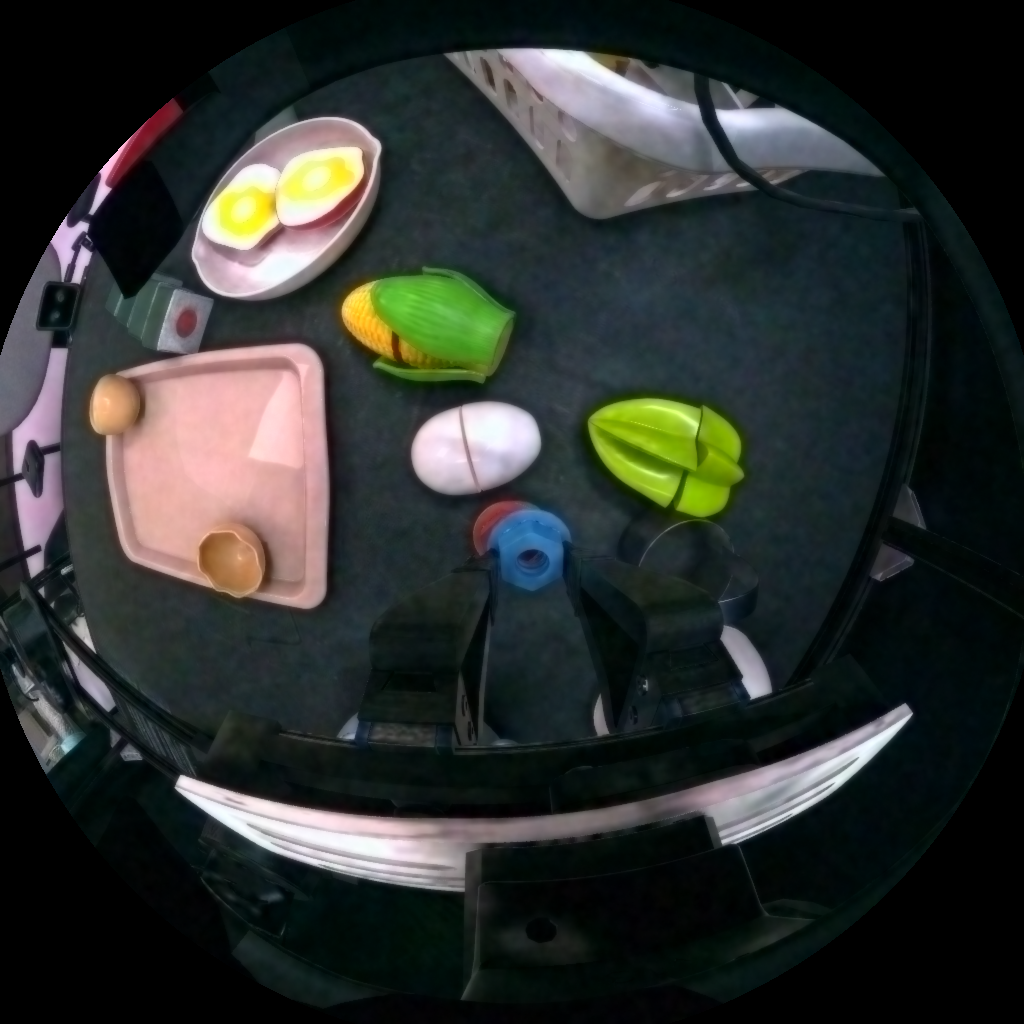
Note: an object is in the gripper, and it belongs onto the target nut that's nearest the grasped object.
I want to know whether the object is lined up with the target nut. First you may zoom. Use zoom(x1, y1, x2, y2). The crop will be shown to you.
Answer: zoom(420, 450, 600, 630)
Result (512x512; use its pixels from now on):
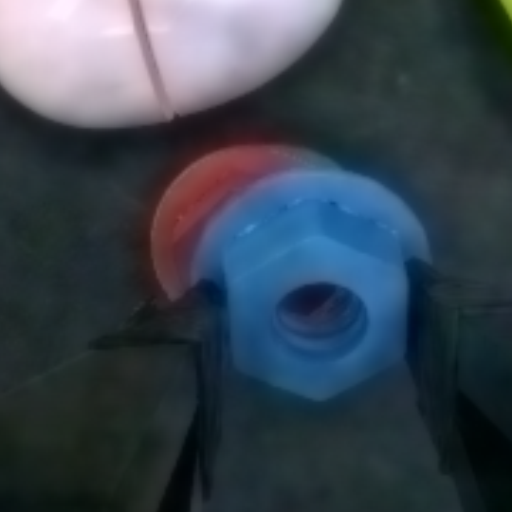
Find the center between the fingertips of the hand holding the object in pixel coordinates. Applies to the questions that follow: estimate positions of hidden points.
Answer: [312, 297]
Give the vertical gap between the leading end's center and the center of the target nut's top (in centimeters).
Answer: 1.31
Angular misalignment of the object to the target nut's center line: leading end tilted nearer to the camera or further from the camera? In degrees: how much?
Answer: 11.2° nearer
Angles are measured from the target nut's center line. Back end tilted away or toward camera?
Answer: away
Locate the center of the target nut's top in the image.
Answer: [255, 269]
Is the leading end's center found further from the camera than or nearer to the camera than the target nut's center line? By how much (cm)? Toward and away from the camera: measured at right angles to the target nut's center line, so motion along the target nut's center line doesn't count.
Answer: 0.37 cm nearer
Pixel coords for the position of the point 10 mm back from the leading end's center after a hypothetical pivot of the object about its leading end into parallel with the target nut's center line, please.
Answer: [315, 298]
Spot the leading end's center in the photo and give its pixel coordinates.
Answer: [311, 272]
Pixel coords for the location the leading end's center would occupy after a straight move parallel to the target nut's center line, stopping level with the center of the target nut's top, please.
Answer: [306, 242]
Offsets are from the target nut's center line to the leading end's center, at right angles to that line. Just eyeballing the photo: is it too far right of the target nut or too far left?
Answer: It's too far right.
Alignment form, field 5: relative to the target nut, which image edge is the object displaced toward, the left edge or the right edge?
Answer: Right edge
